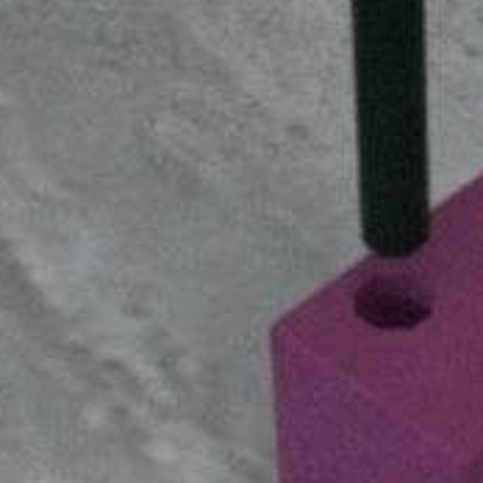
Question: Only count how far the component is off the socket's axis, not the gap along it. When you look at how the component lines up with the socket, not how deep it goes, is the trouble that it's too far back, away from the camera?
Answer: No
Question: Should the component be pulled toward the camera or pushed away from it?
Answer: pushed
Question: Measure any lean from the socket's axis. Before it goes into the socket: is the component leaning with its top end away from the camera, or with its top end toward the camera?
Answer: away
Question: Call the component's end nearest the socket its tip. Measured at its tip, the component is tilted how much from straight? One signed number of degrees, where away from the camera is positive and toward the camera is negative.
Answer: -8°
